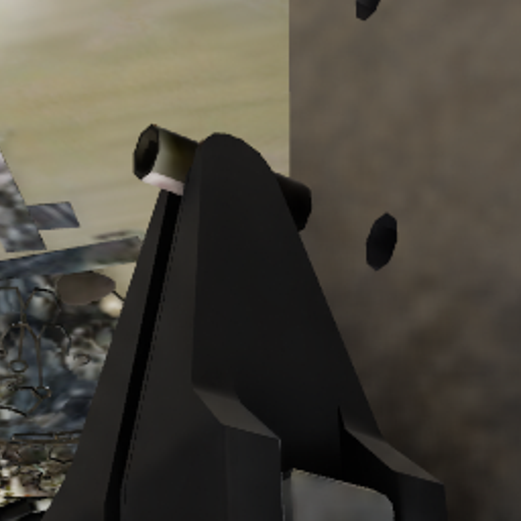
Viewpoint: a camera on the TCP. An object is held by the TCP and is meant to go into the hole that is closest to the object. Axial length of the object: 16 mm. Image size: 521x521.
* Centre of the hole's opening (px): (381,241)
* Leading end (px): (297,209)
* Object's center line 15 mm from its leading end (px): (160,157)
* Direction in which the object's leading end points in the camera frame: [0.80, 0.32, 0.51]
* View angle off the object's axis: 57°
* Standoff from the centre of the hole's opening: 11.2 mm
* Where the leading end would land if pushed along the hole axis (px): (394,247)
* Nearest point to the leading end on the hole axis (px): (285,204)

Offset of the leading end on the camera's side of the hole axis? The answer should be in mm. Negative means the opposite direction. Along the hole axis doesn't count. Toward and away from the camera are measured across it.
2.6

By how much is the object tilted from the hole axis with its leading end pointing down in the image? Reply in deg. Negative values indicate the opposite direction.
0
